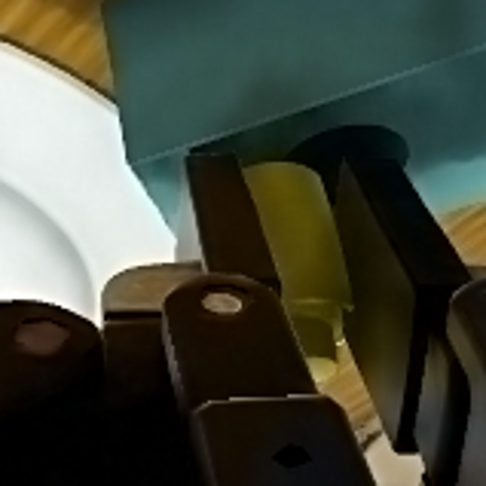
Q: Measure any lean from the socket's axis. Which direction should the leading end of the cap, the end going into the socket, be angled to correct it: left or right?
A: left

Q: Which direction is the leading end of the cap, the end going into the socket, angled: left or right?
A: right

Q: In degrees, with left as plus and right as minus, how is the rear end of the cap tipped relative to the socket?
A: +3°

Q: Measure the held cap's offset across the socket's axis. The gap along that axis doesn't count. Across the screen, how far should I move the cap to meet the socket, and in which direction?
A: 10.9 mm to the right

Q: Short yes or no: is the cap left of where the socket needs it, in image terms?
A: Yes

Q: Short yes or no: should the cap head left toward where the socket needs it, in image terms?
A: No

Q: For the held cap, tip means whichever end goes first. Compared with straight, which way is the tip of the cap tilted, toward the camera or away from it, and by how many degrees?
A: Toward the camera, 4°

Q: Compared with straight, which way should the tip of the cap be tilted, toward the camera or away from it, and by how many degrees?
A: Away from the camera, 4°
